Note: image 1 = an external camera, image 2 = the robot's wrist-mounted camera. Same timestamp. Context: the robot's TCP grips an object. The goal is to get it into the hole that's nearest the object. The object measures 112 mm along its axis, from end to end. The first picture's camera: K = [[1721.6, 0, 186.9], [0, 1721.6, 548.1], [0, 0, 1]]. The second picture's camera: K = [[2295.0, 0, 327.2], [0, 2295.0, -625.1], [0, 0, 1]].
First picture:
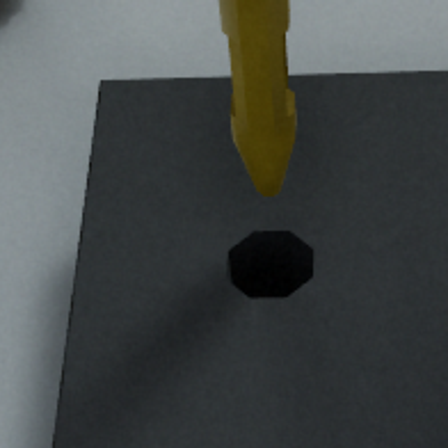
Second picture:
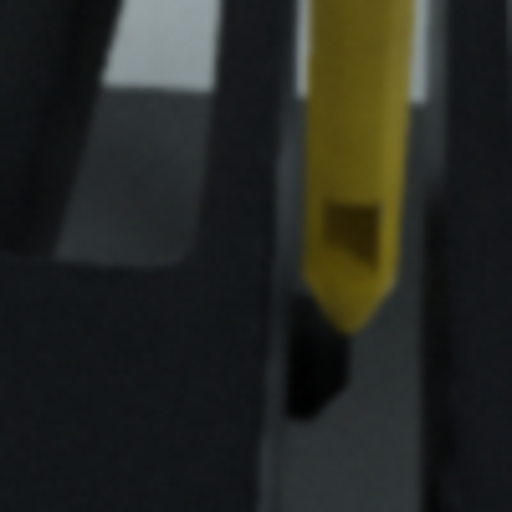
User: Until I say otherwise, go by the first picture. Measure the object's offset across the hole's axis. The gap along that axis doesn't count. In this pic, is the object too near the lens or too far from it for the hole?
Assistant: Too far

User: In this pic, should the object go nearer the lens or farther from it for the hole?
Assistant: Nearer

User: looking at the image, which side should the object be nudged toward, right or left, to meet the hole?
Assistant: left

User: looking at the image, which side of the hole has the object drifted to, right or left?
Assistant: right

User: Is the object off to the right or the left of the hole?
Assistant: It's off to the right.
